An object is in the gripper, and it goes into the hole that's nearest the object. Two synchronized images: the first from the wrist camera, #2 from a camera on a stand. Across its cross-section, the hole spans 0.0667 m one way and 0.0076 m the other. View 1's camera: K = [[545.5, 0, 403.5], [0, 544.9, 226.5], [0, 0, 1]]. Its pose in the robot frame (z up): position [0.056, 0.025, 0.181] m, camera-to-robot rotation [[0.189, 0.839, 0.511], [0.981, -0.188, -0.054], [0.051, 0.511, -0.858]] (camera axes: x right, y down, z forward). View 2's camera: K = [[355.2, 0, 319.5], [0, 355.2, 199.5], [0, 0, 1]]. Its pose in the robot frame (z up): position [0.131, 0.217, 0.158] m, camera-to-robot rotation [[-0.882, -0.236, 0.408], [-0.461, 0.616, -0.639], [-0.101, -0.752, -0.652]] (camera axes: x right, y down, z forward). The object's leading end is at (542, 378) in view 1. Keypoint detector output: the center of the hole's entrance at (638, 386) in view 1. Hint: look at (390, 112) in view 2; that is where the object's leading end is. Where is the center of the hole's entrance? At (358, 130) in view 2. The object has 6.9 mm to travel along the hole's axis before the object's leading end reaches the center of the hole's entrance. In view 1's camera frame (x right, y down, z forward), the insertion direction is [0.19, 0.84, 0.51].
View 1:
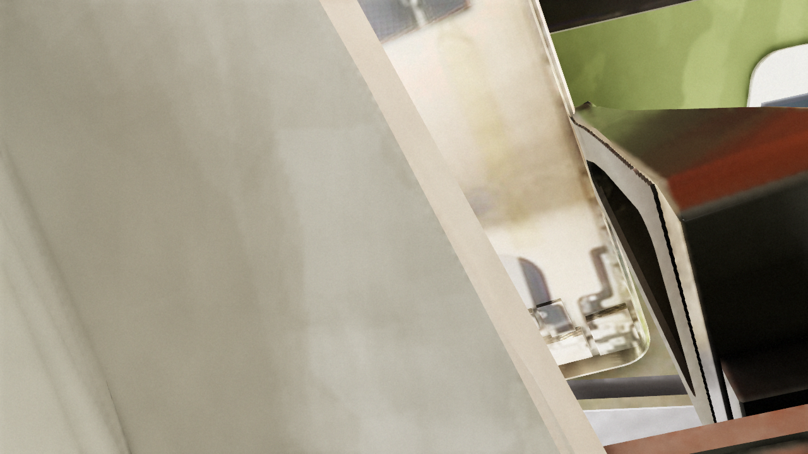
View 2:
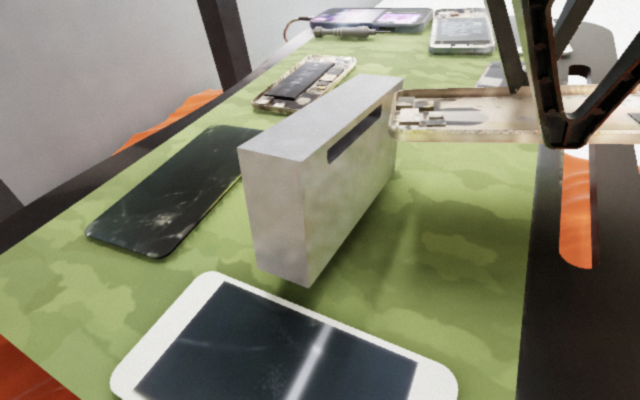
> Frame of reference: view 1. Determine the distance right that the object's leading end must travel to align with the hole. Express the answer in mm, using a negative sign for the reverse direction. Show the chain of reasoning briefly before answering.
Leading end at (542, 378), hole at (638, 386)
Gap along the axis ≈ 6.9 mm
Pushed straight in, it lands at (543, 394)
Its miss has a component of 94.8 px left
Scale that way ≈ 3.49 px/mm
Offset = 94.8 / 3.49 = 27.2 mm
Answer: 27.2

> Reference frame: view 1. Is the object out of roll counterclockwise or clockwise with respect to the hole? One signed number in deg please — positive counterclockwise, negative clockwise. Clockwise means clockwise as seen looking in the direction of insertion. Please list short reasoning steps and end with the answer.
Across its leading end, its midline runs from (457, 399) to (636, 355)
Matched to the hole, that would run from (457, 398) to (637, 356)
So it's rolled about 1° counterclockwise
Answer: 1

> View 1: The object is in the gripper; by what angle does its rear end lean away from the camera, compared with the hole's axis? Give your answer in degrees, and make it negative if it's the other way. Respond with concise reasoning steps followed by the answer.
Leading end at (542, 378)
10 mm back along its center line: (531, 358)
If it were straight, that would be at (540, 354)
The difference has a component of 2.6 px closer to the camera
At about 2.52 px/mm, that's 2.6 / 2.52 = 1.0 mm
Its rear end leans asin(1.0 / 10) = 6° that way, so its leading end points farther from the camera
Answer: -6
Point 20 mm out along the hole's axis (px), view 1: (640, 337)
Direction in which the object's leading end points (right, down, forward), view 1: [0.44, 0.75, 0.50]
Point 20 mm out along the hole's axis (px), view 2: (398, 137)
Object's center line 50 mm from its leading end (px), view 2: (491, 111)
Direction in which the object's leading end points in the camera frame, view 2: [-0.97, -0.05, 0.24]
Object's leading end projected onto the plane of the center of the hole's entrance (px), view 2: (378, 110)
